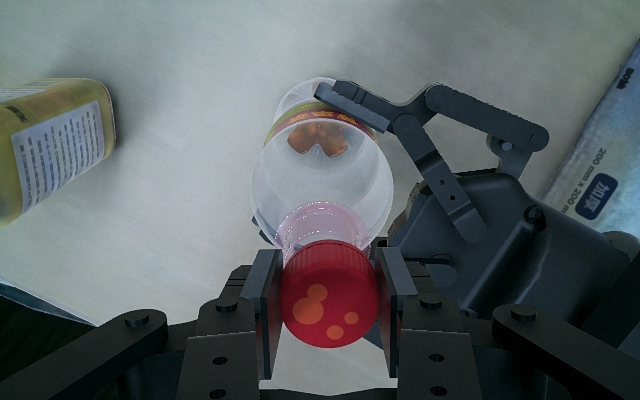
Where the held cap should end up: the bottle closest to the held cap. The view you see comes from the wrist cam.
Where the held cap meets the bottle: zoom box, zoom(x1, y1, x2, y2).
zoom(280, 190, 440, 350)
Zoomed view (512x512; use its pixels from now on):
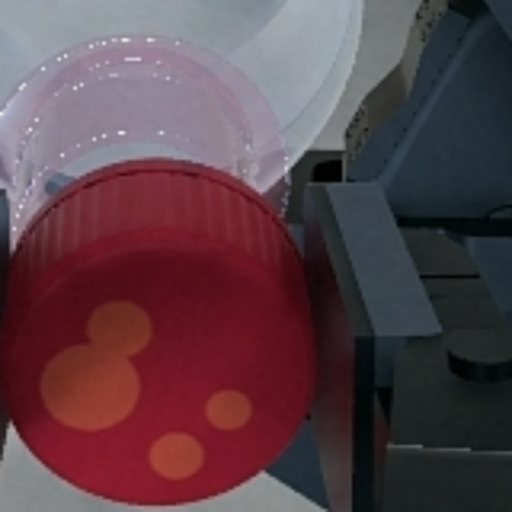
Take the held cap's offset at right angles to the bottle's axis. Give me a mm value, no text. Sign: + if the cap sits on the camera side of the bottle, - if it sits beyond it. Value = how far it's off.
-4
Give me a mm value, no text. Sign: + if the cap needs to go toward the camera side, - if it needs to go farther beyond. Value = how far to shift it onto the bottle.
4
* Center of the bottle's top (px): [136, 245]
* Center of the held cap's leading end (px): [156, 292]
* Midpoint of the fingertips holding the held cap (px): [158, 309]
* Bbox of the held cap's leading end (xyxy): [6, 156, 305, 420]
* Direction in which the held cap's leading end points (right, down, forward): [0.00, -0.34, 0.94]
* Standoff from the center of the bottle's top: 2 mm
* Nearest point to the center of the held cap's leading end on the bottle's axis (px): [136, 253]
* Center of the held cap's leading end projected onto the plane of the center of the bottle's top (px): [155, 283]
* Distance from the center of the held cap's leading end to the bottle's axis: 5 mm
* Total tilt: 1°
